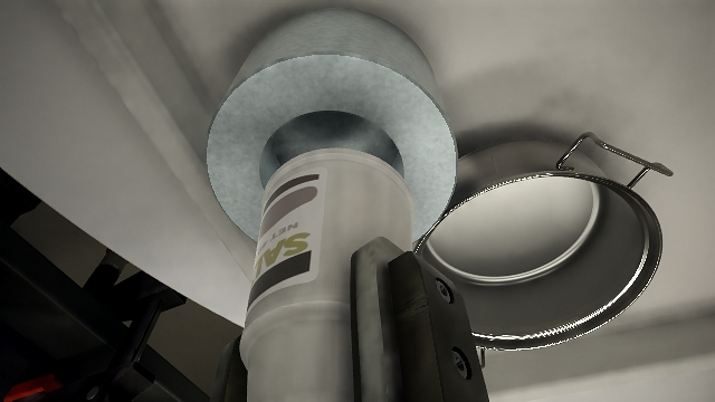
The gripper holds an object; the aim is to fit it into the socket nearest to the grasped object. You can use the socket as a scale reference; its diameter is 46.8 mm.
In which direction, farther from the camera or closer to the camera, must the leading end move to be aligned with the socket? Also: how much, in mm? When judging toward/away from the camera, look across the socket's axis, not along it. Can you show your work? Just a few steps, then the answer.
Leading end at (338, 211), socket at (331, 176)
Gap along the axis ≈ 14.5 mm
Pushed straight in, it lands at (340, 184)
Its miss has a component of 6.8 px farther from the camera
Scale that way ≈ 2.54 px/mm
Offset = 6.8 / 2.54 = 2.7 mm
Answer: closer, 2.7 mm
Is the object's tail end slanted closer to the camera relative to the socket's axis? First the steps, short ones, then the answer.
Leading end at (338, 211)
50 mm back along its center line: (327, 357)
If it were straight, that would be at (328, 352)
The difference has a component of 5.0 px farther from the camera
At about 2.78 px/mm, that's 5.0 / 2.78 = 1.8 mm
Its tail end leans asin(1.8 / 50) = 2° that way, so its leading end points closer to the camera
Answer: no
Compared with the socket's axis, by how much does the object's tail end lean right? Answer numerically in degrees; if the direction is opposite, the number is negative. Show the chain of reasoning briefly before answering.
Leading end at (338, 211)
50 mm back along its center line: (327, 357)
If it were straight, that would be at (328, 352)
The difference has a component of 0.0 px left
At about 4.61 px/mm, that's 0.0 / 4.61 = 0.0 mm
Its tail end leans asin(0.0 / 50) = 0° that way
Answer: 0
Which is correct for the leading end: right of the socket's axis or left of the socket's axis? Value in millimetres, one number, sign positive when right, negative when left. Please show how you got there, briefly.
Leading end at (338, 211), socket at (331, 176)
Gap along the axis ≈ 14.5 mm
Pushed straight in, it lands at (340, 184)
Its miss has a component of 9.2 px right
Scale that way ≈ 3.07 px/mm
Offset = 9.2 / 3.07 = 3.0 mm
Answer: 3.0
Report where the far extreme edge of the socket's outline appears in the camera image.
(327, 231)
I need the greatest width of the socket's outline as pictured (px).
145 px
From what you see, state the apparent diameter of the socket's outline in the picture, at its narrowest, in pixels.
121 px
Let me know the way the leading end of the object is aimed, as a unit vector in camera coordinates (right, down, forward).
[0.02, -0.62, 0.78]
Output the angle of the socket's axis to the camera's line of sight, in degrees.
34°
